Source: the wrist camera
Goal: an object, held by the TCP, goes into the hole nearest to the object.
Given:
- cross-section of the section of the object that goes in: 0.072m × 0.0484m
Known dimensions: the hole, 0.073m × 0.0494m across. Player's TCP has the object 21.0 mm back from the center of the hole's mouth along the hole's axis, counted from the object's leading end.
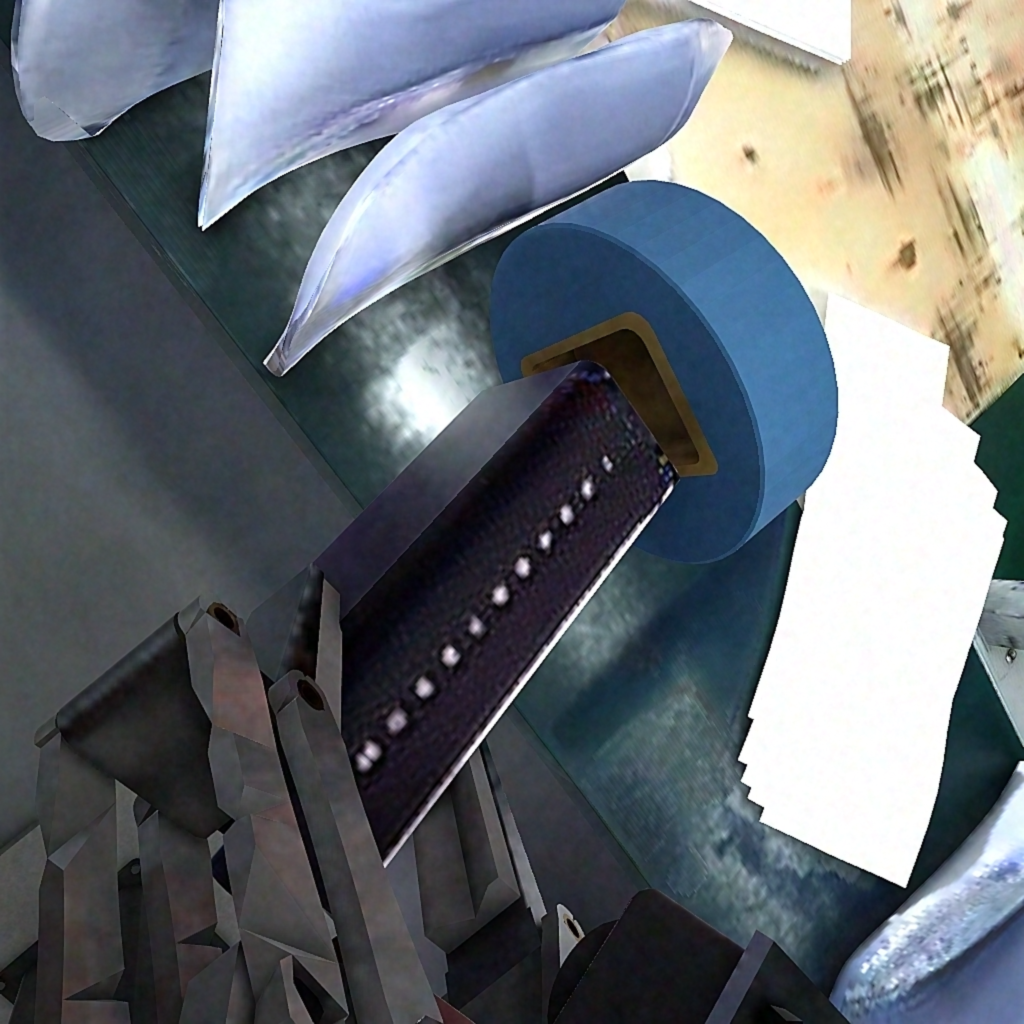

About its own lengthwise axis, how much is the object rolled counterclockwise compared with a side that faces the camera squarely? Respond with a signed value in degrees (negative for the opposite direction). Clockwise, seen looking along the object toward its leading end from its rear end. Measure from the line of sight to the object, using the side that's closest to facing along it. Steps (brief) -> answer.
Across its leading end, its midline runs from (531, 374) to (610, 481)
Square to the camera, that would run from (519, 383) to (625, 476)
So it's rolled about 22° clockwise
Final answer: -22
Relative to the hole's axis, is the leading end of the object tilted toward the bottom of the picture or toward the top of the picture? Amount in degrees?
13° up
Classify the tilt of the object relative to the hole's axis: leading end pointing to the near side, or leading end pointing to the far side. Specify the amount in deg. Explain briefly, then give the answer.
If it were straight, the object would be seen about 61° from end-on
It's seen about 60° from end-on
Its rear end leans 61 - 60 = 1° to the near side, so its leading end points to the far side
Final answer: 1° to the far side
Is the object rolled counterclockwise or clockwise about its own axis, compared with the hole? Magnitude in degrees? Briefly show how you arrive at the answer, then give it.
Across its leading end, its midline runs from (531, 374) to (610, 481)
Matched to the hole, that would run from (529, 375) to (613, 480)
So it's rolled about 4° clockwise
Final answer: 4° clockwise
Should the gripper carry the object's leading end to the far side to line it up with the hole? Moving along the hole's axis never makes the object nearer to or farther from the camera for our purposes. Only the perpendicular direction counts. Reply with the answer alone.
yes
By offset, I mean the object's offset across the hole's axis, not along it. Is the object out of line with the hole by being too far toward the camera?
Yes
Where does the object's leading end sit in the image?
(572, 429)
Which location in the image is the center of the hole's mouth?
(605, 410)
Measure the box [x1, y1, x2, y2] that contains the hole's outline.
[527, 323, 703, 474]
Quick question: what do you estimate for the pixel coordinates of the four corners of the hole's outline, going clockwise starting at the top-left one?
(527, 367), (635, 323), (703, 463), (584, 474)
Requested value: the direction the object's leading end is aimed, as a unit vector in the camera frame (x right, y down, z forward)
[0.61, -0.70, 0.38]
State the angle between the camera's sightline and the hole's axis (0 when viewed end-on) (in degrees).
58
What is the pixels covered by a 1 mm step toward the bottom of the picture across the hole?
2.8
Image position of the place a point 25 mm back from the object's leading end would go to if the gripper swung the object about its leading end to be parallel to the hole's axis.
(515, 467)
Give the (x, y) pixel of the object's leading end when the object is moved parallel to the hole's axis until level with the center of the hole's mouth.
(617, 399)
